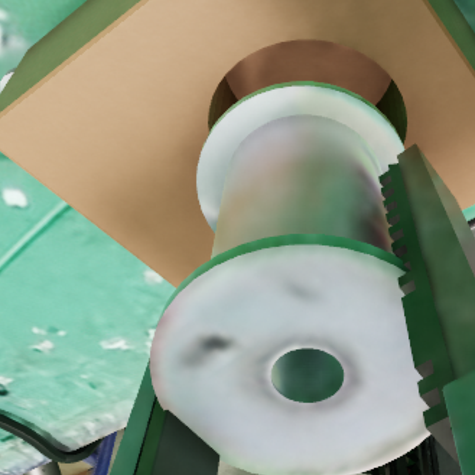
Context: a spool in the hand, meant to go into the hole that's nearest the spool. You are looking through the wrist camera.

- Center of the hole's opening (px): (307, 129)
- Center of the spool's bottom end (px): (303, 181)
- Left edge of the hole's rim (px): (208, 127)
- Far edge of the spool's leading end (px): (302, 268)
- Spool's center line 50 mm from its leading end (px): (303, 349)
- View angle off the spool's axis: 27 deg
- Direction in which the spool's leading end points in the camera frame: [-0.01, -0.49, 0.87]
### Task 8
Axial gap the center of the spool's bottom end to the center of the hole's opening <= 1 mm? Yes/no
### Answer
No
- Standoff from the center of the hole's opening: 18 mm
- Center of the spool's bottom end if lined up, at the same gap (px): (306, 180)
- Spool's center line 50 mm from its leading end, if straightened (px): (298, 399)
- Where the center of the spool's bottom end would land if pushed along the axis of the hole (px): (304, 130)
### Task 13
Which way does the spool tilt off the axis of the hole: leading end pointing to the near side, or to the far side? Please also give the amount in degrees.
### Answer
Far side, 12 deg
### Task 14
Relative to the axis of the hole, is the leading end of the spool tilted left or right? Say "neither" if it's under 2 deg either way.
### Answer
neither
